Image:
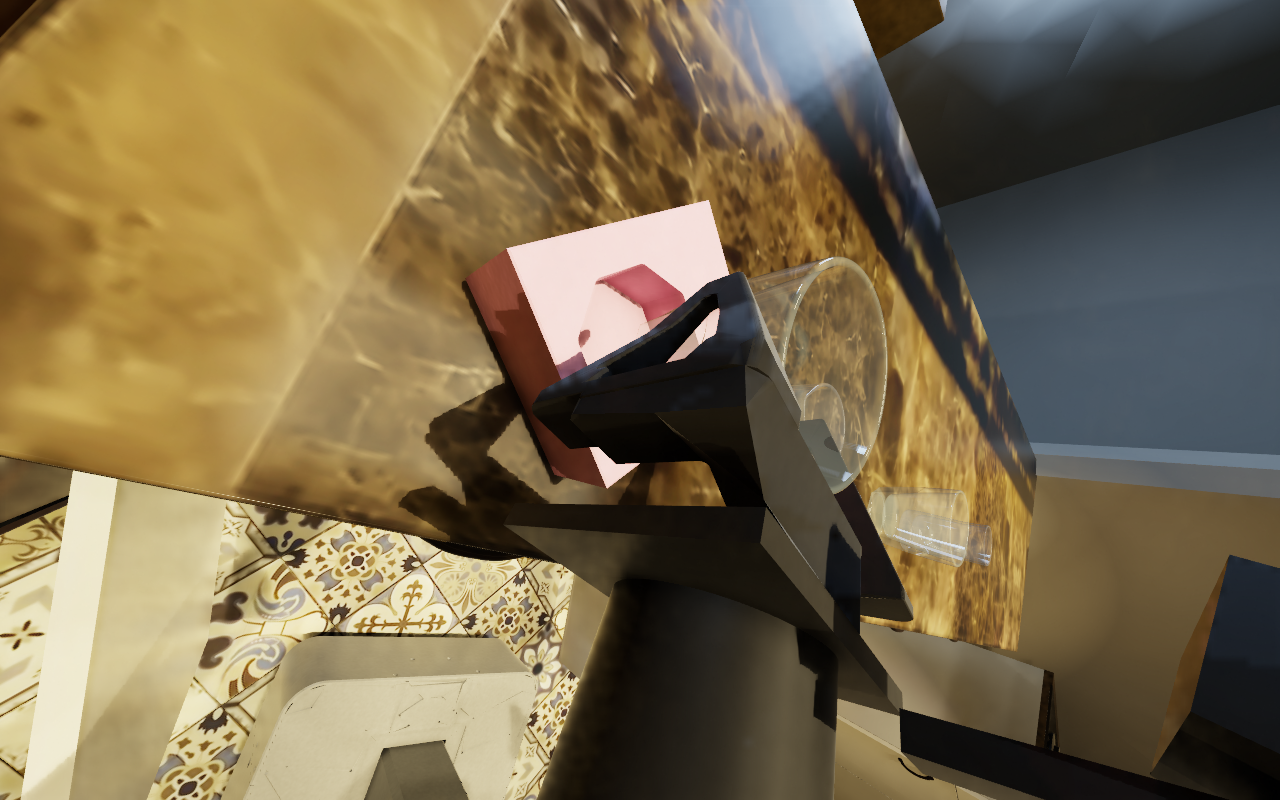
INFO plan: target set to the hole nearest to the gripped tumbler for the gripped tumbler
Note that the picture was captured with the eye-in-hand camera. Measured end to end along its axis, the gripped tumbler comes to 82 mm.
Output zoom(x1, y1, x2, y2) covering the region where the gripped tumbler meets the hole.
zoom(480, 150, 880, 550)
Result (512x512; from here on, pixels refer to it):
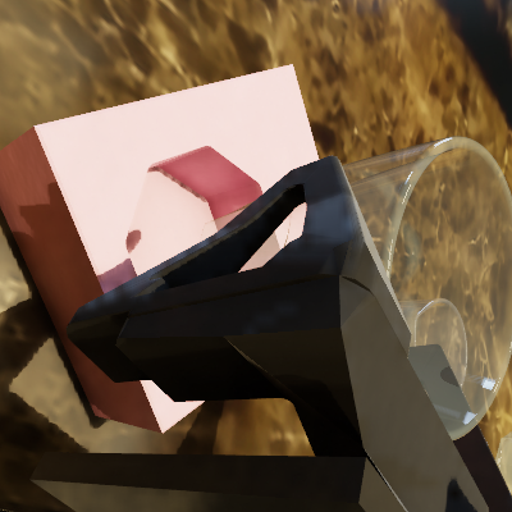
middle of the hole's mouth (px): (212, 248)
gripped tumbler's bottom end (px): (246, 286)
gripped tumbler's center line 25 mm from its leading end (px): (298, 288)
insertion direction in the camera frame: [-0.65, 0.01, 0.76]
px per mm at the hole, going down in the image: 2.7
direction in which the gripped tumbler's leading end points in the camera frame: [-0.65, -0.07, 0.76]
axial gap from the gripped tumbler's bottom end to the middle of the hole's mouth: 2.8 mm
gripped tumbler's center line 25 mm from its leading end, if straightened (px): (298, 282)
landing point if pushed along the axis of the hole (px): (241, 287)
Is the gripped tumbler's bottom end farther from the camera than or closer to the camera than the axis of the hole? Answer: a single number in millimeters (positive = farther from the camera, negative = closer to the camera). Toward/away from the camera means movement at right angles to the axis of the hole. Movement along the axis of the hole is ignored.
+12.3
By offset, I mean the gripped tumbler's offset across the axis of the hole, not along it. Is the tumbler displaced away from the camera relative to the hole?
Yes
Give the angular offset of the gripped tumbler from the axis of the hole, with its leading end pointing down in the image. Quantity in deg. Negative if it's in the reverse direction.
-4
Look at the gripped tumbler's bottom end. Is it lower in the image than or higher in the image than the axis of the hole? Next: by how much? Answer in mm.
15.8 mm lower
